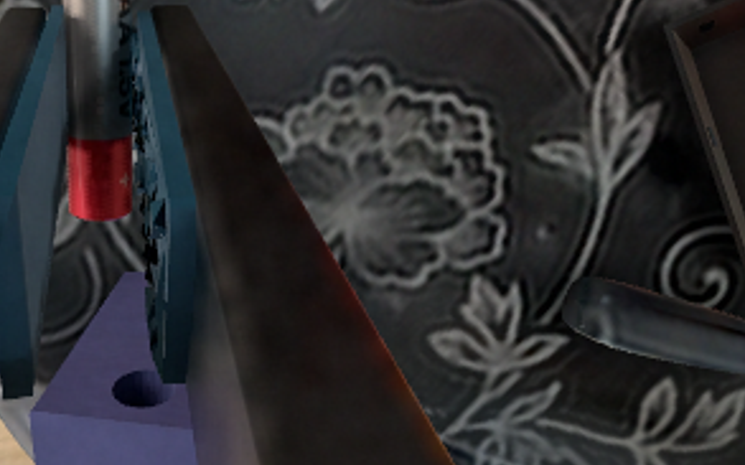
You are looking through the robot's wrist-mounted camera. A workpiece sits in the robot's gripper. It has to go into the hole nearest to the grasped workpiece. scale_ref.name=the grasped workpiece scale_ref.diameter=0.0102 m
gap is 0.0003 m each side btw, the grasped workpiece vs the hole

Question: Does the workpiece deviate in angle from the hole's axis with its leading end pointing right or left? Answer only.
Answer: Left

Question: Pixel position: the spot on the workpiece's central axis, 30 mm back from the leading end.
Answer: (97, 29)

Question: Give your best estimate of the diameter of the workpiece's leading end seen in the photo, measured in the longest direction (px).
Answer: 64 px

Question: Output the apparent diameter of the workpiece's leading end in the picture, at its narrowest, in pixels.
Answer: 23 px

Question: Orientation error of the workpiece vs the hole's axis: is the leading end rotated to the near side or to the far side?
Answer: Far side

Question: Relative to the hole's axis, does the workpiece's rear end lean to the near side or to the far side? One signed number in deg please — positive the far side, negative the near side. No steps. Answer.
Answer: -4

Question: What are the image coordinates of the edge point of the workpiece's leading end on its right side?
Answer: (132, 216)

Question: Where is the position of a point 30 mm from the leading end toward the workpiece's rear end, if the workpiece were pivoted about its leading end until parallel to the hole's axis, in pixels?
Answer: (82, 30)

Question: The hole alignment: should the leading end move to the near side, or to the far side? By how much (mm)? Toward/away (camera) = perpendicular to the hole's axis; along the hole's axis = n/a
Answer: Far side, 2 mm

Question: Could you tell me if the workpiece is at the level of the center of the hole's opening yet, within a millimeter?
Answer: No

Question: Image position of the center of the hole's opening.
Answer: (143, 387)

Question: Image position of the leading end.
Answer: (100, 217)
